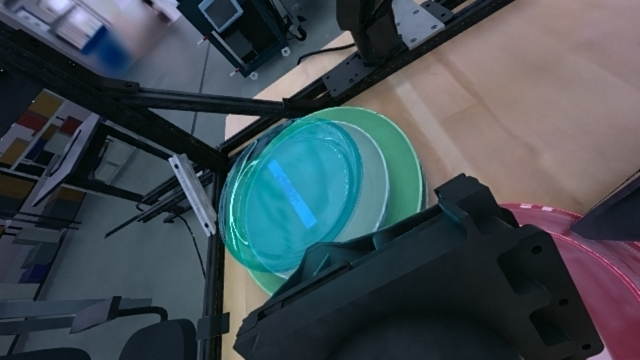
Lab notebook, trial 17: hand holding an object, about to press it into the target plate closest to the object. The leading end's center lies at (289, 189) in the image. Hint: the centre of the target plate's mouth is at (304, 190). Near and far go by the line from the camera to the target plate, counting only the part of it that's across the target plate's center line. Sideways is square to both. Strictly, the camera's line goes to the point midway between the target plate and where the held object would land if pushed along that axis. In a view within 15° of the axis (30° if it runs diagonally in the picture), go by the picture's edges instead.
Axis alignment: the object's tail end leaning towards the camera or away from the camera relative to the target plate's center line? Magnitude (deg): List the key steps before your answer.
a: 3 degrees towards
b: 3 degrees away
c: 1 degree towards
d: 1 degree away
Leading end at (289, 189)
10 mm back along its center line: (284, 185)
If it were straight, that would be at (283, 185)
The difference has a component of 0.4 px towards the camera
At about 0.73 px/mm, that's 0.4 / 0.73 = 0.5 mm
Its tail end leans asin(0.5 / 10) = 3° that way, so its leading end points away from the camera
Answer: a
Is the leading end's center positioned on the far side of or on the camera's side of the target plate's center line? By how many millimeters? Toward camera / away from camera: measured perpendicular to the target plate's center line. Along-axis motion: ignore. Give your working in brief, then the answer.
Leading end at (289, 189), target plate at (304, 190)
Gap along the axis ≈ 42.2 mm
Pushed straight in, it lands at (311, 202)
Its miss has a component of 11.3 px towards the camera
Scale that way ≈ 0.65 px/mm
Offset = 11.3 / 0.65 = 17.4 mm
Answer: 17.4 mm to the camera's side
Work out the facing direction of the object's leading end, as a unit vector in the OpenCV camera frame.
[0.41, 0.41, 0.81]
